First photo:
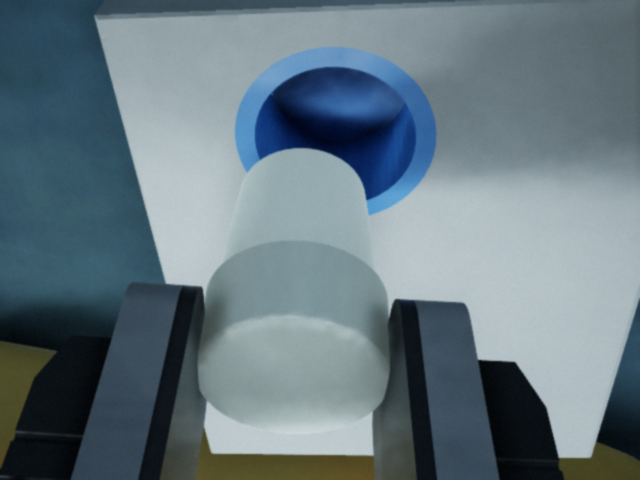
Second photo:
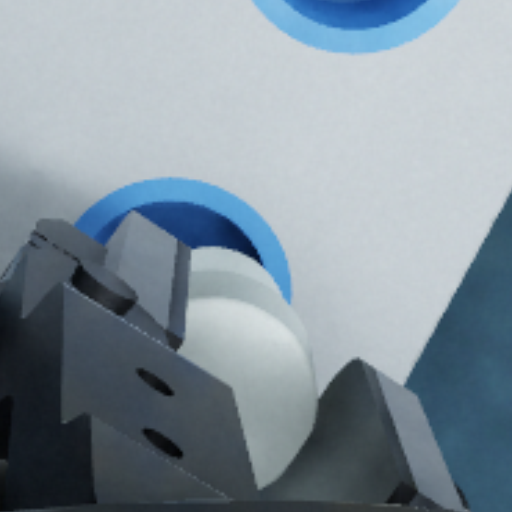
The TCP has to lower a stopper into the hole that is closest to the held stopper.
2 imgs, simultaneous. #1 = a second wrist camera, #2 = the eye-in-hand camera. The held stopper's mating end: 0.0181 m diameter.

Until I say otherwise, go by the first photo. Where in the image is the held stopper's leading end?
(302, 195)

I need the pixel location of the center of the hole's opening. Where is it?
(334, 140)

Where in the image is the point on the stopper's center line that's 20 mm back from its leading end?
(296, 310)

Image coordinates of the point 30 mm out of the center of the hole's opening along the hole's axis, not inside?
(324, 289)

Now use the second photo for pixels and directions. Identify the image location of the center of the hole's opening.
(171, 293)

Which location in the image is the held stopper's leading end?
(211, 317)

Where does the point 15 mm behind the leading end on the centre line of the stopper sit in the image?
(211, 356)

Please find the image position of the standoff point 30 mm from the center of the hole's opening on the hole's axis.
(164, 391)

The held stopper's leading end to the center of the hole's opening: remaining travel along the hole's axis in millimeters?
9.3 mm

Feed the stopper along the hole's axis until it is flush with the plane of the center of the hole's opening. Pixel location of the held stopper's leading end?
(211, 289)

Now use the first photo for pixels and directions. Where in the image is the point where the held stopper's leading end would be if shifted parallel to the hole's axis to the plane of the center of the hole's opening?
(307, 156)

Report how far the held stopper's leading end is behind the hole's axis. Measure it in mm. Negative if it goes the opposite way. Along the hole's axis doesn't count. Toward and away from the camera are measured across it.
3.0

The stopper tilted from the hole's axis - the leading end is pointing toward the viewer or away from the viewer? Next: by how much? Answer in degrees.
Toward, 3.8 deg

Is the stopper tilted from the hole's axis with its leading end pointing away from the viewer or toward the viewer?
Toward
